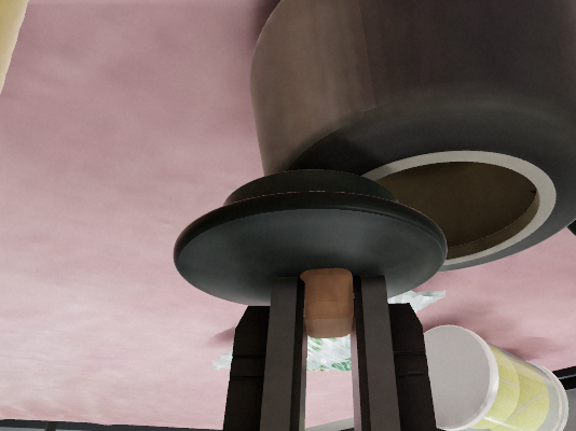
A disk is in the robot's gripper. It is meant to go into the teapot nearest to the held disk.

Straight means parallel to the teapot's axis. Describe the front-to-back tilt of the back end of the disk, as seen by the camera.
Leaning away from the camera

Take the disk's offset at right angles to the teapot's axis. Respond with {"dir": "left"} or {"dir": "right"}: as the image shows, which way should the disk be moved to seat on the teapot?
{"dir": "right"}

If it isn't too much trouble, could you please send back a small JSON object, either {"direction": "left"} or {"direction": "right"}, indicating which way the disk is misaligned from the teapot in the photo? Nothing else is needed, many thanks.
{"direction": "left"}

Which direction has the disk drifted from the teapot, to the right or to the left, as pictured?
It has drifted to the left.

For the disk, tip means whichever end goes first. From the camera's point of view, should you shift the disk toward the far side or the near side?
The far side

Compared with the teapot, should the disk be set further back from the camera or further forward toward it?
Further back
